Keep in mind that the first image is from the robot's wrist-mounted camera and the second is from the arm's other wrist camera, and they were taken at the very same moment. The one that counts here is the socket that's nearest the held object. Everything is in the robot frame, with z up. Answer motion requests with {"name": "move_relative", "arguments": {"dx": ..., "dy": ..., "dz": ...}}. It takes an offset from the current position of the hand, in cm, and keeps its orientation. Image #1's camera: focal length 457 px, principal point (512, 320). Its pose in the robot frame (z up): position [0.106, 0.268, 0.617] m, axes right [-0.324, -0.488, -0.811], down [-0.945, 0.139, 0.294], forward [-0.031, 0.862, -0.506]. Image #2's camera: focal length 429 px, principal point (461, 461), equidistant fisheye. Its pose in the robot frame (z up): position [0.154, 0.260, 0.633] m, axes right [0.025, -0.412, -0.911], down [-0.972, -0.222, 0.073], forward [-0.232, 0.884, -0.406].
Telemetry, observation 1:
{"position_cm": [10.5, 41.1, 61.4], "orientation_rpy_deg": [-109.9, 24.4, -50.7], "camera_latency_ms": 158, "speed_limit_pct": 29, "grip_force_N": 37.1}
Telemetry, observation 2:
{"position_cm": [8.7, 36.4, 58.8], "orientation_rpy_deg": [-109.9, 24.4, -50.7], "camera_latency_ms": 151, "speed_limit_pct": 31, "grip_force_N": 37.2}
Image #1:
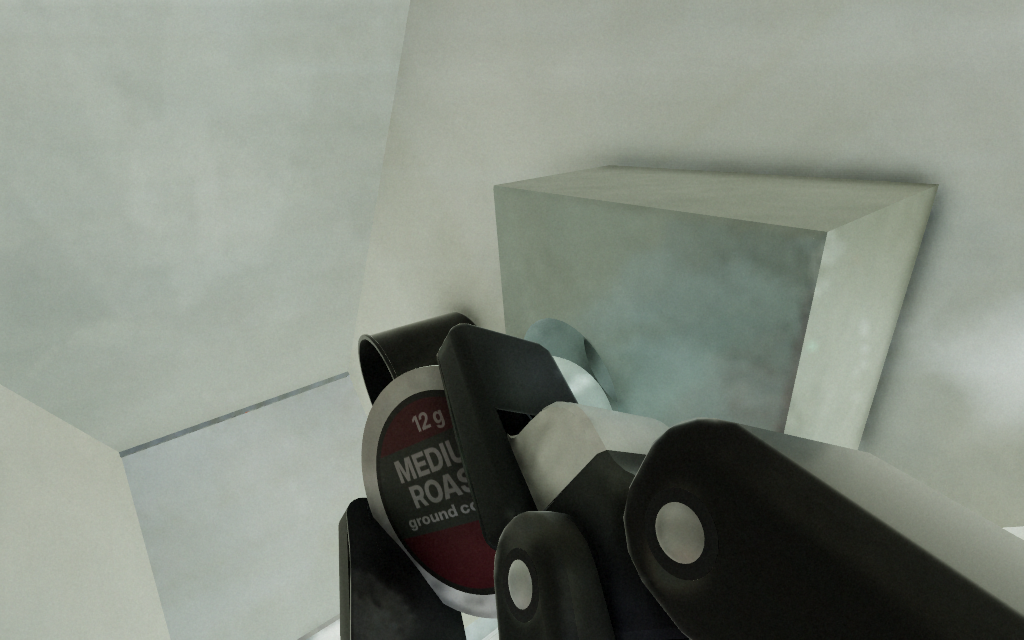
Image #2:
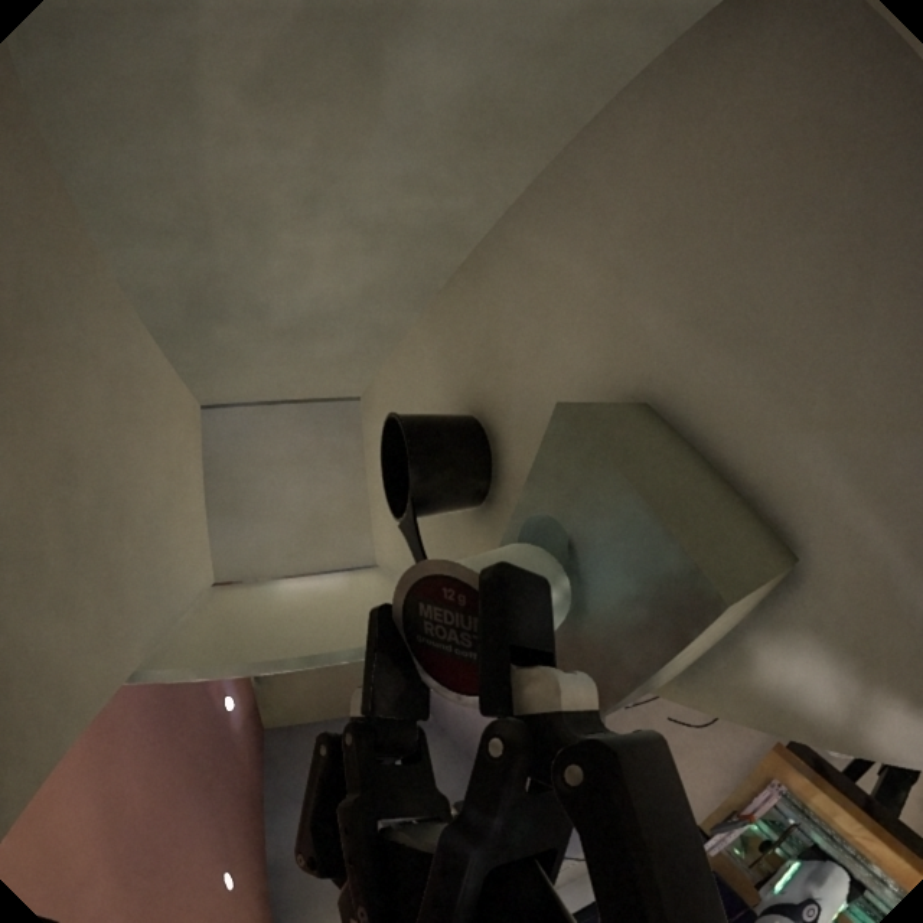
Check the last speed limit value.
31%
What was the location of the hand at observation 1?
[10.5, 41.1, 61.4]
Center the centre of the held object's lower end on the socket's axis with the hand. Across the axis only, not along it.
{"name": "move_relative", "arguments": {"dx": 0.6, "dy": 0.3, "dz": 0.0}}
